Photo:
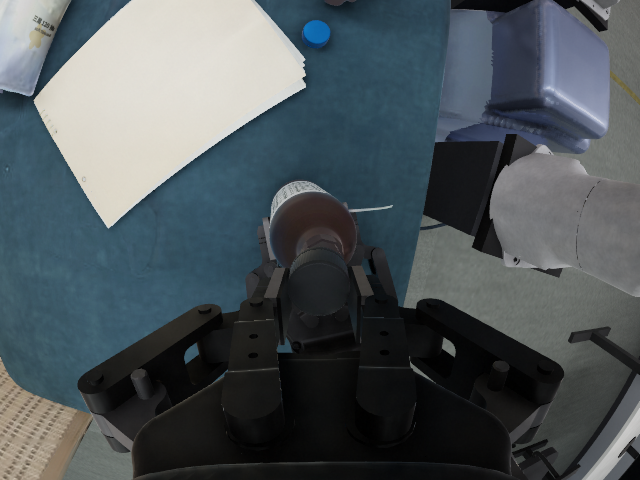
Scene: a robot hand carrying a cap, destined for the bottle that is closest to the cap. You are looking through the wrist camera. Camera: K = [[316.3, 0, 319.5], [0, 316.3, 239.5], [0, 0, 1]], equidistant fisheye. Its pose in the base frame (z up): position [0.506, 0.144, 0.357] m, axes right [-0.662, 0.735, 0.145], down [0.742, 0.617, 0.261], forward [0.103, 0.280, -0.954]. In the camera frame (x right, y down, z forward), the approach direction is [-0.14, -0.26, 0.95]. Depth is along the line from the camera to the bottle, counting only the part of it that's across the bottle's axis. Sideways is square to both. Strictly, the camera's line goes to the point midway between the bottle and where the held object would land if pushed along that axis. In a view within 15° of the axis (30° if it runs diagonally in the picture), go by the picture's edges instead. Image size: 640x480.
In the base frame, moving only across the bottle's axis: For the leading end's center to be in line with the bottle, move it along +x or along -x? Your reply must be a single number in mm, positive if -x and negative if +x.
4.3
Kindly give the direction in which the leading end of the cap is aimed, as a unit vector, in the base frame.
[-0.14, 0.07, -0.99]
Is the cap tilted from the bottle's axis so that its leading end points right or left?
Right
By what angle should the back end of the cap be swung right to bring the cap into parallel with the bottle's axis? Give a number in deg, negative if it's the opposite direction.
9
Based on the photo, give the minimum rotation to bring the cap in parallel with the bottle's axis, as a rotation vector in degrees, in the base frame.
[-4, -8, 0]
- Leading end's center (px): (319,273)
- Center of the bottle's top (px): (324,258)
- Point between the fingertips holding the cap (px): (319,290)
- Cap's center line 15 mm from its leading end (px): (318,286)
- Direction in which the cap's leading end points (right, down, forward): [0.00, -0.32, 0.95]
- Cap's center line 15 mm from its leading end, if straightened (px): (323,285)
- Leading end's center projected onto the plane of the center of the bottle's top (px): (313,259)
